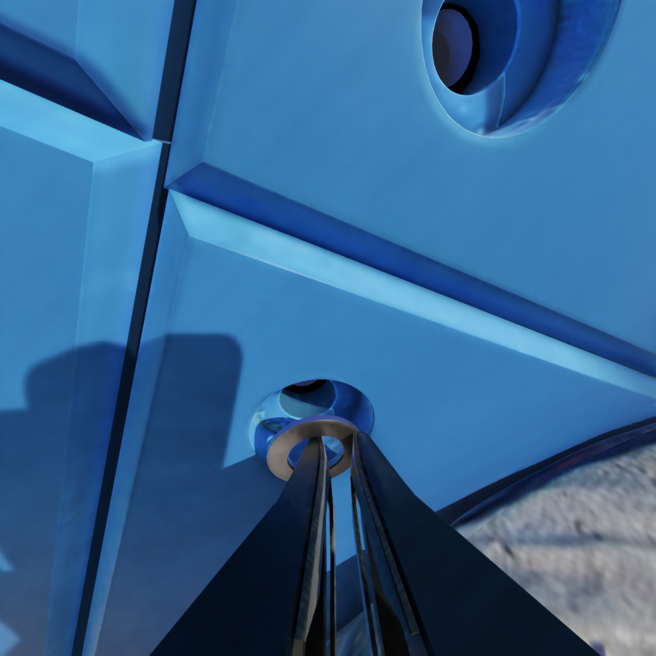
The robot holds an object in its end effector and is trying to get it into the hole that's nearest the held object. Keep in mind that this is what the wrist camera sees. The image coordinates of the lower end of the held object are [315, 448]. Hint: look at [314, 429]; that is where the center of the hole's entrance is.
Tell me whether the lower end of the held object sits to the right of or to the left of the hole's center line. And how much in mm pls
0.7 mm left
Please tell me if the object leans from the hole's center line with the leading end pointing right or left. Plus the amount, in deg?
0.8° left
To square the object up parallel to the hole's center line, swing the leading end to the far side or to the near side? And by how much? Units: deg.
3.1° to the far side
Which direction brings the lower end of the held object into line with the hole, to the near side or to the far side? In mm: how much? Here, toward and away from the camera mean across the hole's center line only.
3.7 mm to the near side
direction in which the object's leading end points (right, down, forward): [-0.19, -0.52, 0.83]
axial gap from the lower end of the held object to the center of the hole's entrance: 4.2 mm
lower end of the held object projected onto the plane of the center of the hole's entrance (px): [313, 437]
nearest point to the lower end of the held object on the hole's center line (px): [315, 439]
